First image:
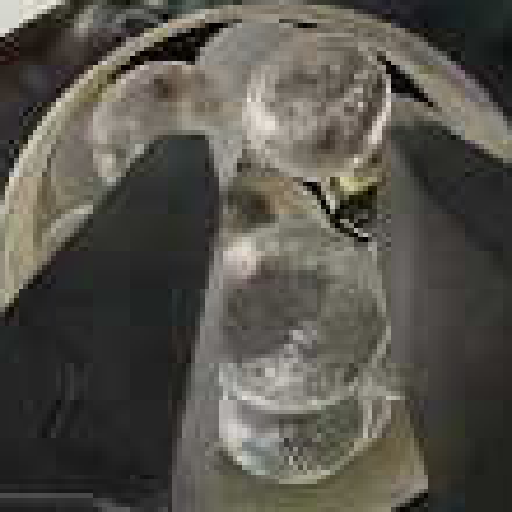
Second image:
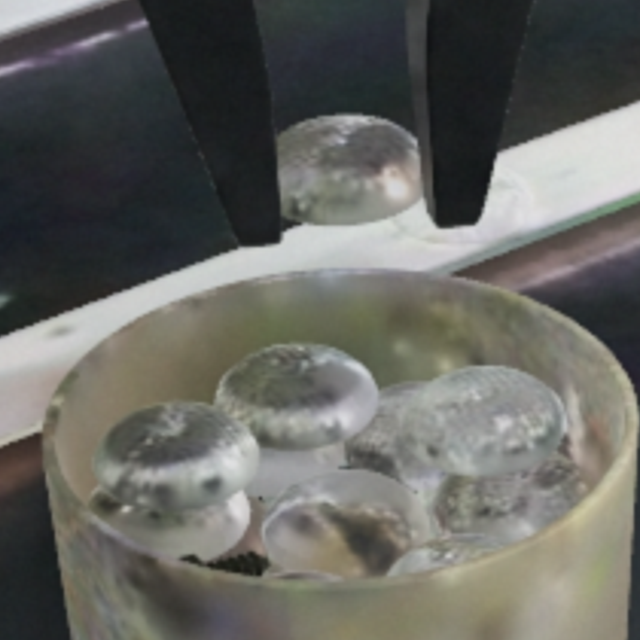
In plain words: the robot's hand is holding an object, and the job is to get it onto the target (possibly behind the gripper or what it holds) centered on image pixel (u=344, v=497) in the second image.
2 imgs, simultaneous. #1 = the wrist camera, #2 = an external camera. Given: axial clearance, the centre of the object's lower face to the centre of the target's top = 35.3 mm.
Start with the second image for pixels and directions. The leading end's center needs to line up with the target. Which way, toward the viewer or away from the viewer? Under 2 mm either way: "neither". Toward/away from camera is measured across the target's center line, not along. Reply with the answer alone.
Away
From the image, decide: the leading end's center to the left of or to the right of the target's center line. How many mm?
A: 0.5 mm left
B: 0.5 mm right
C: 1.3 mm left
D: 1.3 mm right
D
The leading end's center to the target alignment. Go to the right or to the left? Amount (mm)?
Left, 1.3 mm
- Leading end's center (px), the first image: [291, 315]
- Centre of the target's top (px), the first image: [266, 263]
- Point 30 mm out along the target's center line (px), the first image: [298, 341]
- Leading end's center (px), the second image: [343, 183]
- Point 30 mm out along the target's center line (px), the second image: [330, 216]
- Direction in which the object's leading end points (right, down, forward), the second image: [0.04, 0.83, 0.55]
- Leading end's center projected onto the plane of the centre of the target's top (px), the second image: [359, 517]
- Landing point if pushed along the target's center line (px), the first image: [255, 229]
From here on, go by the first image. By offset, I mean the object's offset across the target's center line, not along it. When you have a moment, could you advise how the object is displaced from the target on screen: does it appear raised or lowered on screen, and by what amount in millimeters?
Raised, 3.6 mm
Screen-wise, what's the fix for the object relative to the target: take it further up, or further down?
Take it further down on the screen.
